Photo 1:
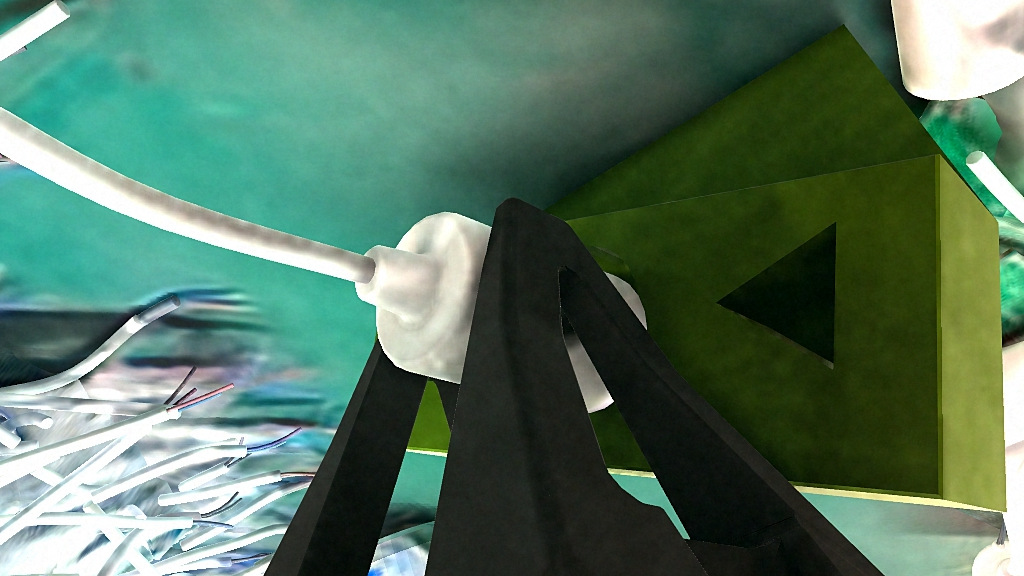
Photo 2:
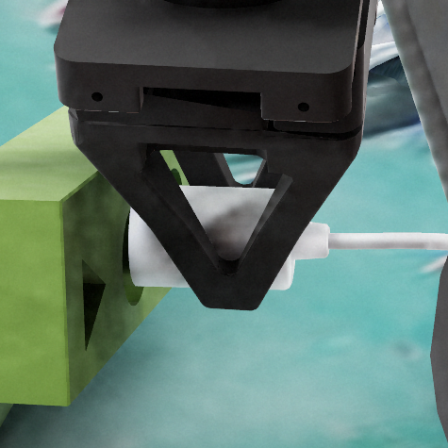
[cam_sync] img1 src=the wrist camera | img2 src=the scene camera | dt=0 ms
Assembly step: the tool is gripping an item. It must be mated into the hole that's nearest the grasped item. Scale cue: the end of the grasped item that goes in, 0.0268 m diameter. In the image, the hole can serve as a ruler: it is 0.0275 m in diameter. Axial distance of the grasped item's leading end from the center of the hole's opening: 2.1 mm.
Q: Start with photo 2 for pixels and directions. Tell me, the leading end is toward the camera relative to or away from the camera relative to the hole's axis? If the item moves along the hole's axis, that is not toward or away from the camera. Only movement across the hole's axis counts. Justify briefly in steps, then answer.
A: Photo 2: leading end at (137,235), hole at (135,254)
Photo 1: leading end at (591,342), hole at (579,312)
Let g be the gap along the axis, d the offset away from photo 2's camera, and s the offset downward in photo 2
s ≈ -5.1 mm
In photo 2 it looks 0.3 mm out along the axis: 0.97 g + 0.25 d = 0.3
In photo 1 it looks -4.1 mm out along the axis: 0.66 g + 0.75 d + 0.05 s = -4.1
Solving: g = 2.1 mm, d = -7.0 mm
Final answer: Toward
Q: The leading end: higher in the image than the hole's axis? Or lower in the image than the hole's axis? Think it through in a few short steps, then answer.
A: Leading end at (137,235), hole at (135,254)
Gap along the axis ≈ 2.1 mm
Pushed straight in, it lands at (129,234)
Its miss has a component of 19.3 px up in the image
Scale that way ≈ 3.78 px/mm
Offset = 19.3 / 3.78 = 5.1 mm
Final answer: Higher
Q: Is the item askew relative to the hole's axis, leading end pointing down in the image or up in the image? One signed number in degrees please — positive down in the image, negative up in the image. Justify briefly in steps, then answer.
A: Leading end at (137,235)
50 mm back along its center line: (327,241)
If it were straight, that would be at (325,241)
The difference has a component of 0.3 px up in the image
At about 3.87 px/mm, that's 0.3 / 3.87 = 0.1 mm
Its tail end leans asin(0.1 / 50) = 0° that way
Final answer: 0
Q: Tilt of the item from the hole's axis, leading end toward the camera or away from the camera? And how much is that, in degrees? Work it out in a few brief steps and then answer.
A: Leading end at (137,235)
50 mm back along its center line: (327,241)
If it were straight, that would be at (325,241)
The difference has a component of 2.4 px away from the camera
At about 0.6 px/mm, that's 2.4 / 0.6 = 4.0 mm
Its tail end leans asin(4.0 / 50) = 5° that way, so its leading end points toward the camera
Final answer: Toward, 5 degrees
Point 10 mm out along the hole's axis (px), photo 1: (546,301)
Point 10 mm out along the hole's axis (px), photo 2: (171,255)
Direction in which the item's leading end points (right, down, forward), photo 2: [-0.99, -0.03, 0.15]
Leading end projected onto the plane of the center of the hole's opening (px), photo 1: (598,345)
